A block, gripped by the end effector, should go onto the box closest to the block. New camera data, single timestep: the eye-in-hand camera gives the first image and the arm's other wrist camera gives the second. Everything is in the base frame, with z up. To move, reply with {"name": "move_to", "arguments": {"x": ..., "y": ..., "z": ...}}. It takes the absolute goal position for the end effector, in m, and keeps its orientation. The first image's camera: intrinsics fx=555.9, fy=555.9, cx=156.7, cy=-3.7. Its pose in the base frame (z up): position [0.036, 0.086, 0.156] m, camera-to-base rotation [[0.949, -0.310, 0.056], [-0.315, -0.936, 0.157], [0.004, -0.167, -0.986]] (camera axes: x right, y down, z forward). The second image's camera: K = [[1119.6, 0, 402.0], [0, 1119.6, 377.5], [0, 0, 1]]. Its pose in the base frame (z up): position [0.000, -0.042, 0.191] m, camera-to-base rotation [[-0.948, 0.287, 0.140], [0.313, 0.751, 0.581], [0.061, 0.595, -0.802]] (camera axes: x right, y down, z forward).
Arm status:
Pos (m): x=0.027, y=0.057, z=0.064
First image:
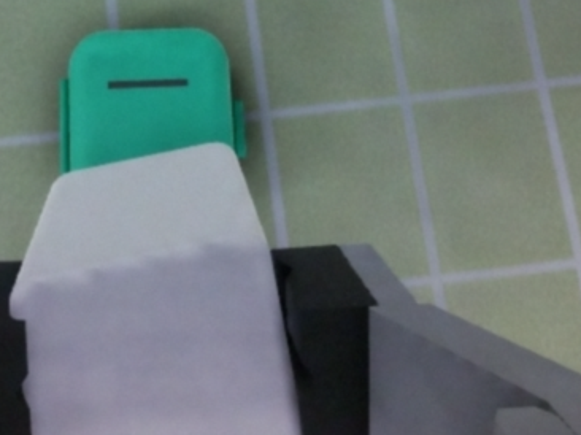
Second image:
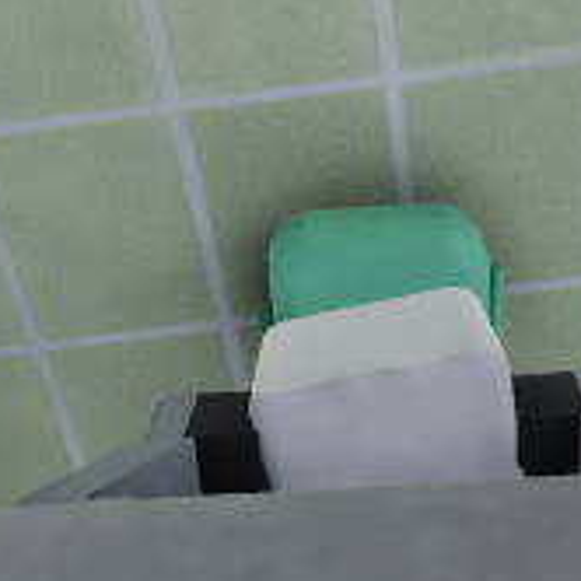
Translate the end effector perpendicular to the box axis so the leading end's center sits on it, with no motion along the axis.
{"name": "move_to", "arguments": {"x": 0.031, "y": 0.073, "z": 0.064}}
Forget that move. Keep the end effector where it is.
{"name": "move_to", "arguments": {"x": 0.027, "y": 0.057, "z": 0.064}}
